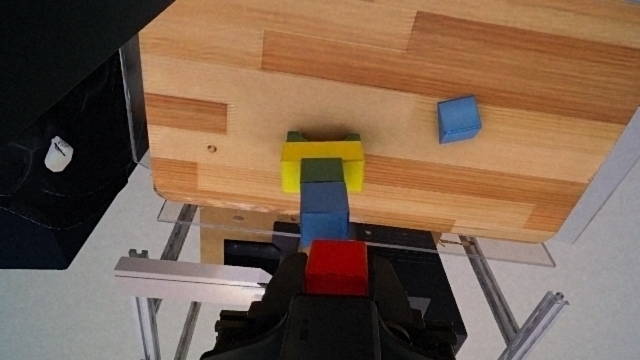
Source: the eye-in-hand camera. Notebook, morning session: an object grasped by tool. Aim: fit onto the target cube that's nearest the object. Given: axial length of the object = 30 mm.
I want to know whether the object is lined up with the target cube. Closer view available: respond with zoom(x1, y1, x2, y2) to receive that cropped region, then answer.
zoom(260, 190, 400, 330)
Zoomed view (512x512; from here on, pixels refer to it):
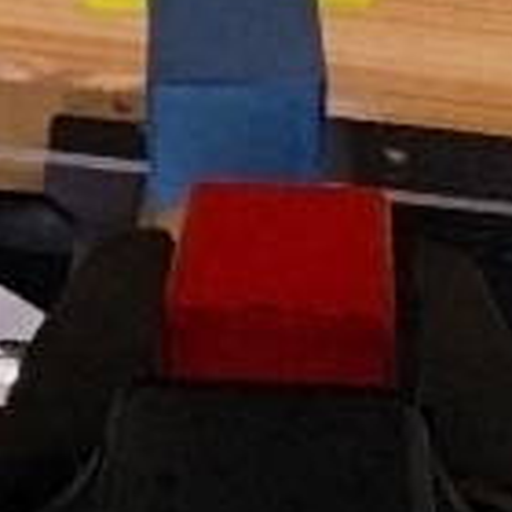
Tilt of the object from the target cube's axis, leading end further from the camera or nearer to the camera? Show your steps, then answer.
Leading end at [286, 265]
20 mm back along its center line: [280, 350]
If it were straight, that would be at [293, 374]
The difference has a component of 21.3 px nearer to the camera
At about 4.86 px/mm, that's 21.3 / 4.86 = 4.4 mm
Its back end leans asin(4.4 / 20) = 13° that way, so its leading end points further from the camera
=> Further
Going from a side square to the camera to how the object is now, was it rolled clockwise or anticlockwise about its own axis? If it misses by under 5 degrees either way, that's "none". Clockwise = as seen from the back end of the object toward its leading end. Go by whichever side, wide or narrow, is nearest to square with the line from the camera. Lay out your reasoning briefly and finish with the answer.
Across its leading end, its midline runs from [187, 261] to [386, 269]
Square to the camera, that would run from [187, 257] to [385, 273]
So it's rolled about 2° anticlockwise
=> none
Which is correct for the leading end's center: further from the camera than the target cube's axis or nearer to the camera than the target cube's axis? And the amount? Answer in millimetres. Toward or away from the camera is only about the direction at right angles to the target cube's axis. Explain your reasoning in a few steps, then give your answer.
Leading end at [286, 265], target cube at [237, 148]
Gap along the axis ≈ 25.4 mm
Pushed straight on, it lands at [278, 149]
Its miss has a component of 2.9 px further from the camera
Scale that way ≈ 4.59 px/mm
Offset = 2.9 / 4.59 = 0.6 mm
=> Further, 0.6 mm
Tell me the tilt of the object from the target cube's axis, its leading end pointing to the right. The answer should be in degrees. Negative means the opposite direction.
5
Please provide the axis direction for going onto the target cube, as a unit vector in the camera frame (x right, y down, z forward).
[-0.01, -0.57, 0.82]
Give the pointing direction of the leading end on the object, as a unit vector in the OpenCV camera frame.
[0.08, -0.38, 0.92]
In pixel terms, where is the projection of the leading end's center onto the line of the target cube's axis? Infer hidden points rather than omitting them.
[241, 264]
